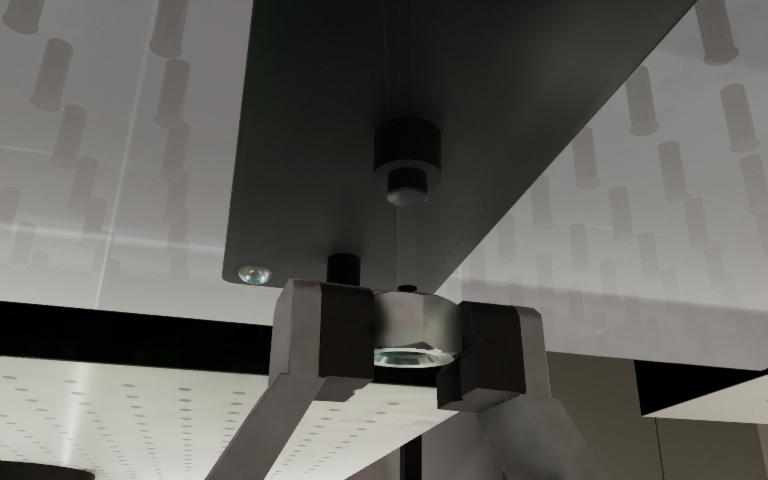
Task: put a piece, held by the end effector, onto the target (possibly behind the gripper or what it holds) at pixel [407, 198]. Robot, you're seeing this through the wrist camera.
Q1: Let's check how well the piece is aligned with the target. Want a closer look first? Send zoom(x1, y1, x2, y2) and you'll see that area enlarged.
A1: zoom(240, 130, 540, 430)
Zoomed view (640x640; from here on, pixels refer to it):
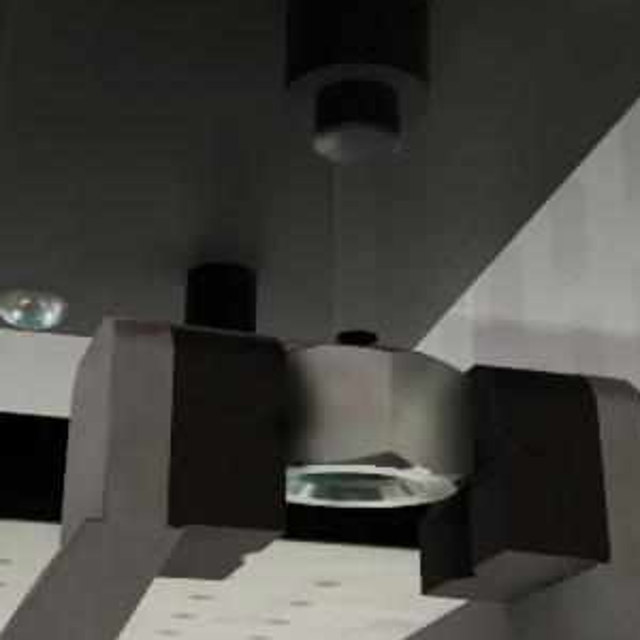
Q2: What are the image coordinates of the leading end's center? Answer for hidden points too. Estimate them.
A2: (353, 373)
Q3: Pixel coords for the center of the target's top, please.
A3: (357, 146)
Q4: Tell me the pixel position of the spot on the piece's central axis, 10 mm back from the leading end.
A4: (350, 485)
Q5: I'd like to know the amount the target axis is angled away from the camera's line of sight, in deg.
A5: 62°
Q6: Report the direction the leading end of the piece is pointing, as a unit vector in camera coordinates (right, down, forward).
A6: [0.03, -0.93, 0.35]
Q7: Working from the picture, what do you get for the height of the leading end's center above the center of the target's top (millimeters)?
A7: 23 mm
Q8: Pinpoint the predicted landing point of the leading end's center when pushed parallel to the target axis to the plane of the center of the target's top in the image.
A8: (354, 142)
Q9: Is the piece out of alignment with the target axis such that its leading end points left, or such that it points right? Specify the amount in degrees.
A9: Right, 1°
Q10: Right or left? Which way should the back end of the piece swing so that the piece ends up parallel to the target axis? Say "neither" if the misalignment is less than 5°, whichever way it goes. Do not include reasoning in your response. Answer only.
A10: neither
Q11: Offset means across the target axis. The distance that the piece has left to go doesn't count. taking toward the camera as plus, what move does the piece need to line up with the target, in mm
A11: -1 mm
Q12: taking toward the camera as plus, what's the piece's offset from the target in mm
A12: +1 mm
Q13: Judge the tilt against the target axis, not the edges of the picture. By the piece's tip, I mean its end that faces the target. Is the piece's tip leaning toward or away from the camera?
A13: It's leaning toward the camera.
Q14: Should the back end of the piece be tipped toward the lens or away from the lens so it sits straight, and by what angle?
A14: Toward the lens, 4°
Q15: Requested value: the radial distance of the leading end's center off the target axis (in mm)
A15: 1 mm
